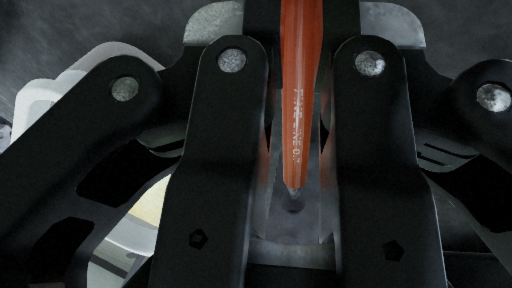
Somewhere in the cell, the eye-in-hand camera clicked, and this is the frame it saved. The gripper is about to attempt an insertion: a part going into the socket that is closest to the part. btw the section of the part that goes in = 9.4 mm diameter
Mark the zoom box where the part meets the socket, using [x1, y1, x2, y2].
[240, 160, 340, 260]
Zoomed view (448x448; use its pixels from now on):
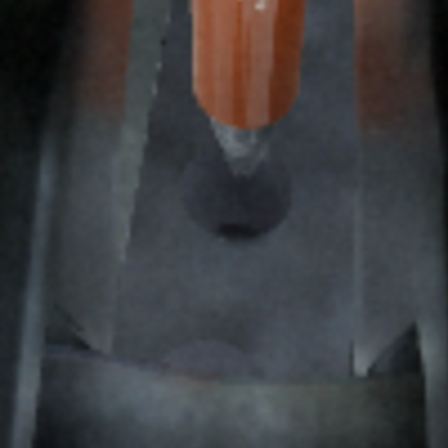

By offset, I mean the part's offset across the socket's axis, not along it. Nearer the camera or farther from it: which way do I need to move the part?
Nearer the camera.

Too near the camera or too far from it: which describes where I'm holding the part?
Too far from it.

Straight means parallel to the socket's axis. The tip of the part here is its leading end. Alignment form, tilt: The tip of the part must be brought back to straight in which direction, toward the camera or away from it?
The tip must be brought back 3° toward the camera.

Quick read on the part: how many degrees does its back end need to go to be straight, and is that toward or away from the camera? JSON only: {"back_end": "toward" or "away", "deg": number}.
{"back_end": "away", "deg": 3}

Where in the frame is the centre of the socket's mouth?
[236, 189]

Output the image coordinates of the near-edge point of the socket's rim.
[235, 240]

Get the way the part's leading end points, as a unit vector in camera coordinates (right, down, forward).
[0.08, 0.61, 0.79]

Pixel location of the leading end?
[242, 178]

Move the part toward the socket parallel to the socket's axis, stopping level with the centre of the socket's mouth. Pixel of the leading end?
[242, 182]

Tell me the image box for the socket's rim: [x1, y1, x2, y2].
[180, 141, 293, 240]

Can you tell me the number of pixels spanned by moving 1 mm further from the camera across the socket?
6.9

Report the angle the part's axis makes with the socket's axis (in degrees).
3
